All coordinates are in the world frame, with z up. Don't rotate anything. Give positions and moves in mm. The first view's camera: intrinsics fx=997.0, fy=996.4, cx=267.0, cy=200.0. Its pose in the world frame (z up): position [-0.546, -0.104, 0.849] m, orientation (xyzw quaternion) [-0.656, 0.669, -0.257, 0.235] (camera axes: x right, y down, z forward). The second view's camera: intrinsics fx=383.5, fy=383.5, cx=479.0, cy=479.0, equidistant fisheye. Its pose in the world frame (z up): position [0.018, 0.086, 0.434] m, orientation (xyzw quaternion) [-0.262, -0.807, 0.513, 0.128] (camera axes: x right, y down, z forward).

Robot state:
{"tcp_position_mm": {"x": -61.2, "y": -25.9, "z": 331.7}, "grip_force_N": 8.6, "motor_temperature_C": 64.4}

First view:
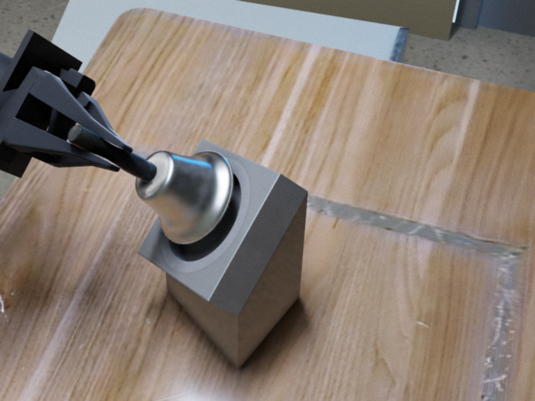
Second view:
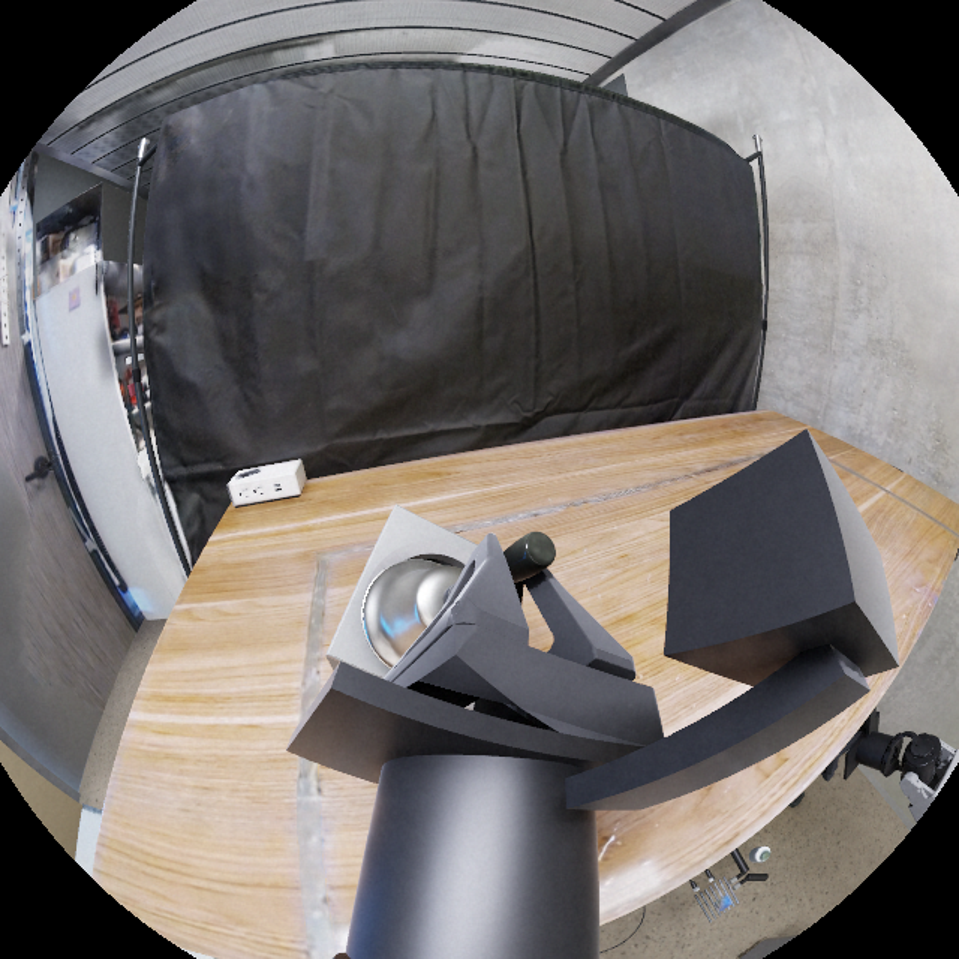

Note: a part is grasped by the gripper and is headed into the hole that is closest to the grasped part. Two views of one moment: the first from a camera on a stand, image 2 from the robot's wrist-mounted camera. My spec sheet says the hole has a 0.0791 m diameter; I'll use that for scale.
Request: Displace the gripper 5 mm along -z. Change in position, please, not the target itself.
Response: {"x": 0.0, "y": 0.0, "z": -5.0}
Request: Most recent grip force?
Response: 8.6 N
